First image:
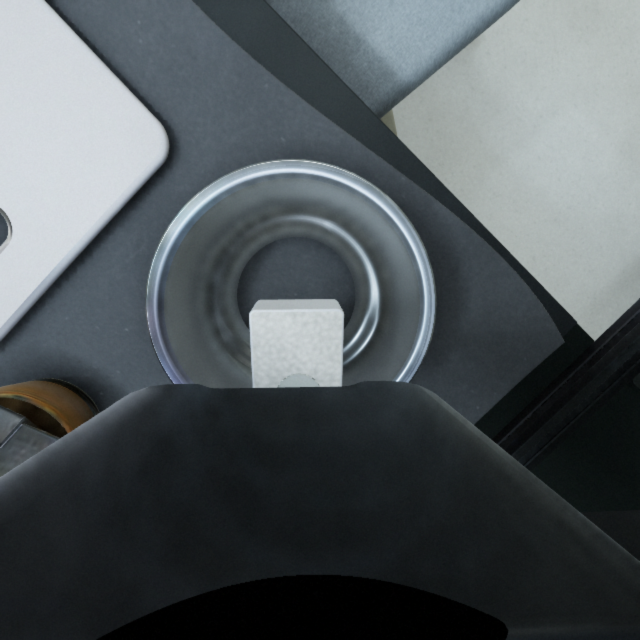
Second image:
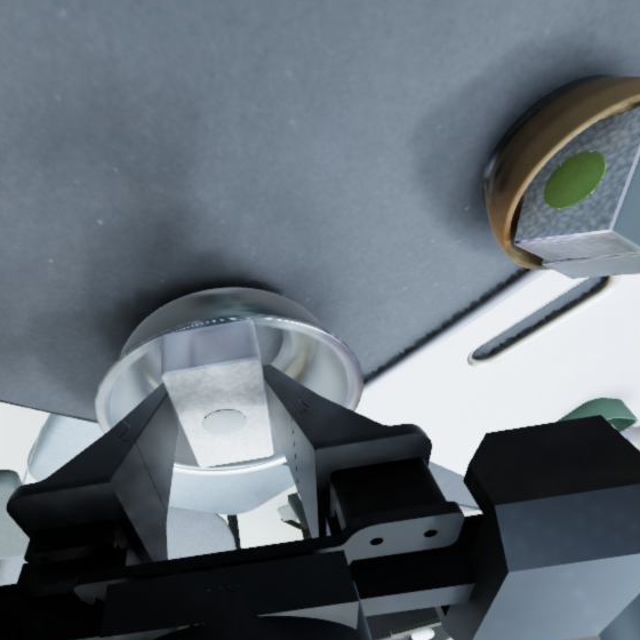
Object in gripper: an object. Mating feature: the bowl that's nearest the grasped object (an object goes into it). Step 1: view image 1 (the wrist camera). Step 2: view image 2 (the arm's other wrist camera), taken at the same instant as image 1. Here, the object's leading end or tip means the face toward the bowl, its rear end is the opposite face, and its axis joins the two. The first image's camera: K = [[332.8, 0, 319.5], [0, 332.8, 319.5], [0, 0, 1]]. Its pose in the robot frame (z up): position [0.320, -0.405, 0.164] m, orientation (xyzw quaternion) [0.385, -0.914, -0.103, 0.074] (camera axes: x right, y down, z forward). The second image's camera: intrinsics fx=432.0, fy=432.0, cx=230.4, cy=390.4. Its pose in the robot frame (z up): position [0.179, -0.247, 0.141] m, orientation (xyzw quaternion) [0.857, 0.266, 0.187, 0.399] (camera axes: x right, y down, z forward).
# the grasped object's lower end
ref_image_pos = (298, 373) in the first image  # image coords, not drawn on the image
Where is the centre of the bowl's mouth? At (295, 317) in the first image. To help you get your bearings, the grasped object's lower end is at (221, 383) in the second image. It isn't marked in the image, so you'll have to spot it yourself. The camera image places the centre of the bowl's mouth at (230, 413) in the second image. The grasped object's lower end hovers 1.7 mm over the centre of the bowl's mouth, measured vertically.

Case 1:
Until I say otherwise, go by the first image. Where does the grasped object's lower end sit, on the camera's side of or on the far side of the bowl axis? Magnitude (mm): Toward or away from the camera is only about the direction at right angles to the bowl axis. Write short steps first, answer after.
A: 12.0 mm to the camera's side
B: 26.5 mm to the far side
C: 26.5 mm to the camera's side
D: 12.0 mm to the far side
The first image: leading end at (298, 373), bowl at (295, 317)
The second image: leading end at (221, 383), bowl at (230, 413)
Let g be the gap along the axis, d the offset away from the first image's camera, and s the offset to the right in the first image
s ≈ 2.0 mm
In the first image it looks 26.1 mm out along the axis: 0.24 g + 0.97 d - 0.03 s = 26.1
In the second image it looks -13.7 mm out along the axis: 0.82 g - 0.57 d + 0.01 s = -13.7
Solving: g = 1.7 mm, d = 26.5 mm
=> B

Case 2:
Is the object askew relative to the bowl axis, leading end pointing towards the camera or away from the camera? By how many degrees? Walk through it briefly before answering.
If it were straight, the object would be seen about 23° from end-on
It's seen about 24° from end-on
Its rear end leans 24 - 23 = 1° away from the camera, so its leading end points towards the camera
=> 1° towards
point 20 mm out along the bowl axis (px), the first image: (295, 329)
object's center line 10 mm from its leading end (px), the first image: (297, 383)
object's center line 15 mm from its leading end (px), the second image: (224, 410)
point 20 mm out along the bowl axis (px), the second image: (235, 448)
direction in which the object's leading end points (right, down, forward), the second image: [-0.10, -0.78, 0.62]
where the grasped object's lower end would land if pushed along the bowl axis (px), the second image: (220, 380)
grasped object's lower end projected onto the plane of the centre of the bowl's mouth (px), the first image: (298, 372)
